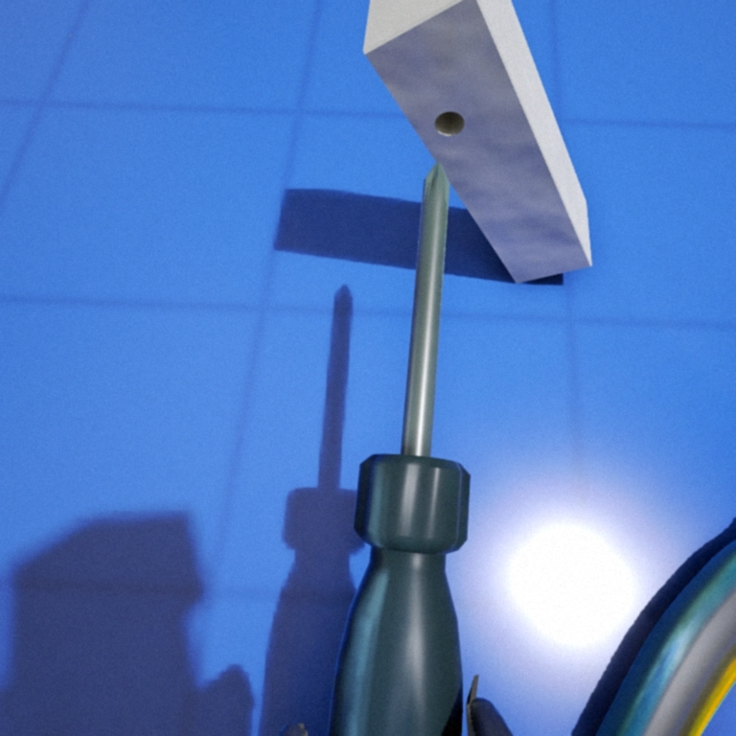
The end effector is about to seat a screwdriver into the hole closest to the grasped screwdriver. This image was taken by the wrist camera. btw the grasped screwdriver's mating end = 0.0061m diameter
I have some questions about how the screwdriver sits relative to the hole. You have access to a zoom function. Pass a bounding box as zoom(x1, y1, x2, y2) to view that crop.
zoom(330, 50, 530, 250)
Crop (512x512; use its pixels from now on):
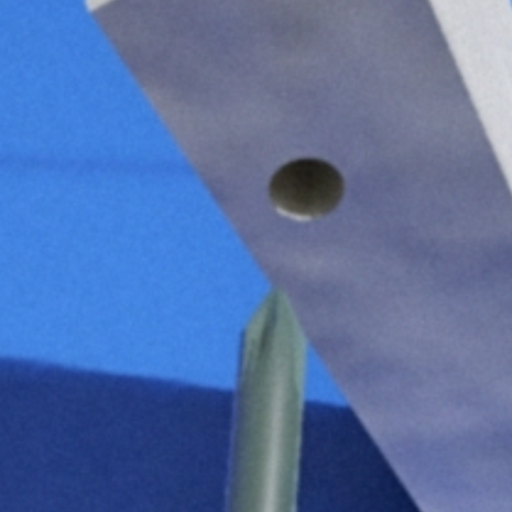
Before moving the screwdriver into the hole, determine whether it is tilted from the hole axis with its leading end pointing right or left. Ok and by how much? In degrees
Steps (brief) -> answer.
Leading end at (276, 291)
10 mm back along its center line: (269, 387)
If it were straight, that would be at (272, 378)
The difference has a component of 2.3 px left
At about 11.29 px/mm, that's 2.3 / 11.29 = 0.2 mm
Its tail end leans asin(0.2 / 10) = 1° that way, so its leading end points right
Answer: right, 1°
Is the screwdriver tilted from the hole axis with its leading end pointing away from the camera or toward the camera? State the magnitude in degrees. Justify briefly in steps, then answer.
Leading end at (276, 291)
10 mm back along its center line: (269, 387)
If it were straight, that would be at (272, 378)
The difference has a component of 10.9 px away from the camera
At about 7.76 px/mm, that's 10.9 / 7.76 = 1.4 mm
Its tail end leans asin(1.4 / 10) = 8° that way, so its leading end points toward the camera
Answer: toward, 8°
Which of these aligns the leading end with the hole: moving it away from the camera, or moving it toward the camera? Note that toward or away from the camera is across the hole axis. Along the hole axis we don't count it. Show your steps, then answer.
Leading end at (276, 291), hole at (306, 189)
Gap along the axis ≈ 9.7 mm
Pushed straight in, it lands at (281, 213)
Its miss has a component of 23.8 px away from the camera
Scale that way ≈ 8.73 px/mm
Offset = 23.8 / 8.73 = 2.7 mm
Answer: toward
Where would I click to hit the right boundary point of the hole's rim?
(344, 189)
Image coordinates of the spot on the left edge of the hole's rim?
(268, 190)
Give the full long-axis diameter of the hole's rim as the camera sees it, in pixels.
76 px
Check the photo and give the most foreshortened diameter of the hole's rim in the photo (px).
61 px
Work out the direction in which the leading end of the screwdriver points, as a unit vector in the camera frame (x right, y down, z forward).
[0.10, -0.96, 0.26]
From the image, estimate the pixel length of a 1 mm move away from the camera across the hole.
8.9
